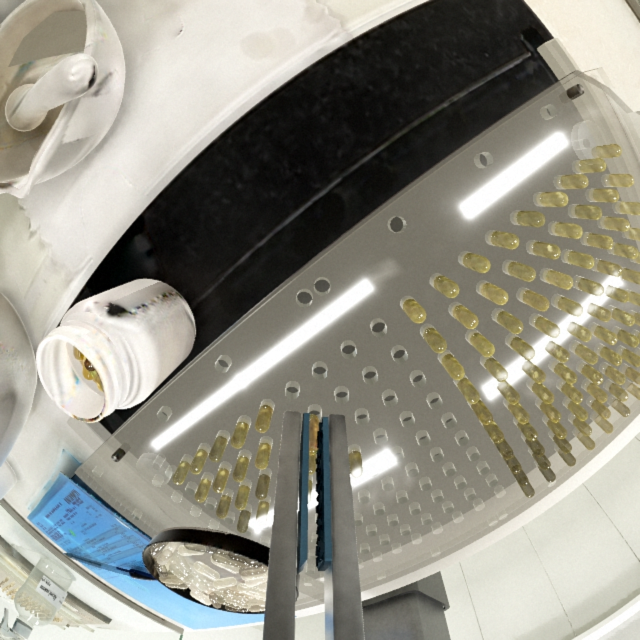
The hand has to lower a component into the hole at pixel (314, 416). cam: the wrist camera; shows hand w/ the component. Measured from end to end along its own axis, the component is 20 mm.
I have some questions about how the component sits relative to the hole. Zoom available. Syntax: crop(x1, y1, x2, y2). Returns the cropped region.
crop(260, 360, 370, 470)
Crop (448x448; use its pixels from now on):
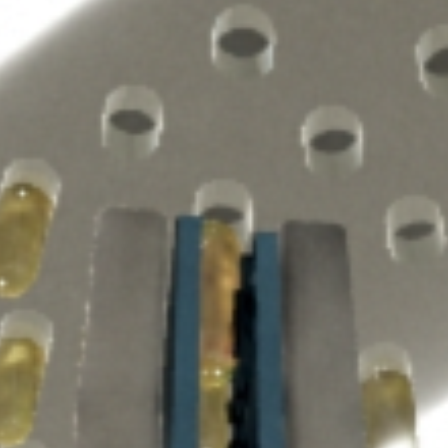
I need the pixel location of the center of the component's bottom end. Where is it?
[212, 227]
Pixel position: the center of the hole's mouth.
[221, 229]
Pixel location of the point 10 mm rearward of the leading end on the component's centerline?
[209, 304]
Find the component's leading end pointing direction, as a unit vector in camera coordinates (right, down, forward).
[0.02, -0.53, 0.85]
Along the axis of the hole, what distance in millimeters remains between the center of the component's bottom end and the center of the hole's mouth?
8 mm
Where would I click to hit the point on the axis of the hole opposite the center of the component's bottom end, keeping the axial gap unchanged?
[219, 273]
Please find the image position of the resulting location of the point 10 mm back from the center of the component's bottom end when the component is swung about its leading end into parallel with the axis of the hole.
[209, 285]
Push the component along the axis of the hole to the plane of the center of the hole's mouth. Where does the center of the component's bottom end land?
[215, 184]
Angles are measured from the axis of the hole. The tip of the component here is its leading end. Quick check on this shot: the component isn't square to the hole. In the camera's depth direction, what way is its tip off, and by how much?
Toward the camera, 14.3°
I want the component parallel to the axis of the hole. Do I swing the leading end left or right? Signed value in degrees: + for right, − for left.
0.7
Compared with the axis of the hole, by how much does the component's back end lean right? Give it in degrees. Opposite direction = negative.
0.7
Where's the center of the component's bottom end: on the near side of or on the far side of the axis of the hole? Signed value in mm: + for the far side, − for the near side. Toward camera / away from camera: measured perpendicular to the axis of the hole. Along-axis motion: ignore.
-6
